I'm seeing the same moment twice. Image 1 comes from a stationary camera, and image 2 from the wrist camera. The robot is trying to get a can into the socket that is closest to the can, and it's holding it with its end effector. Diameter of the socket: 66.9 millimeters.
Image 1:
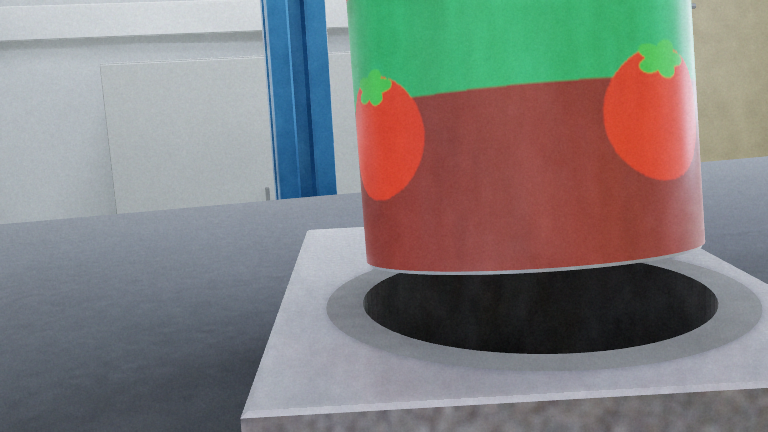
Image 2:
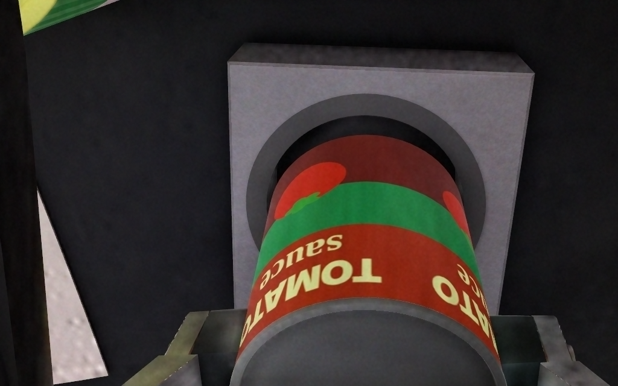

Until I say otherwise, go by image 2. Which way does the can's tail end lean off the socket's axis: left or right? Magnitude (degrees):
right, 1.2°
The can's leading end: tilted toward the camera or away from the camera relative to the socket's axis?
toward
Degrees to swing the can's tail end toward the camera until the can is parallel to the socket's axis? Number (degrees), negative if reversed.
+7.7
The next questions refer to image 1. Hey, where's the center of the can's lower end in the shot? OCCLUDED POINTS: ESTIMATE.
[529, 251]
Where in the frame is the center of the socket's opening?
[533, 293]
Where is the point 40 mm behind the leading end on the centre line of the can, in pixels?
[515, 44]
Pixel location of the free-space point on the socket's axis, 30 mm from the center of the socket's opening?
[530, 140]
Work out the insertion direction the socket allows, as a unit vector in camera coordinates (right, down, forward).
[0.05, 0.98, 0.18]
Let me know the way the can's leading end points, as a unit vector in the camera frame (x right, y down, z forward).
[0.08, 1.00, 0.05]
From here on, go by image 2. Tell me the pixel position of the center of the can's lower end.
[365, 220]
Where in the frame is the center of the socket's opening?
[363, 210]
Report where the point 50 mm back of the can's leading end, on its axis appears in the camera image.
[366, 323]
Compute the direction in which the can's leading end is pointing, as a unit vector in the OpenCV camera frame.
[0.07, -0.51, 0.86]
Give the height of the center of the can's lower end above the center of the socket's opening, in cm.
0.84 cm
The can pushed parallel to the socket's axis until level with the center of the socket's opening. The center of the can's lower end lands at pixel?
[365, 210]
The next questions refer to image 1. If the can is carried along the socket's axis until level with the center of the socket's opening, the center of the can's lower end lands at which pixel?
[530, 293]
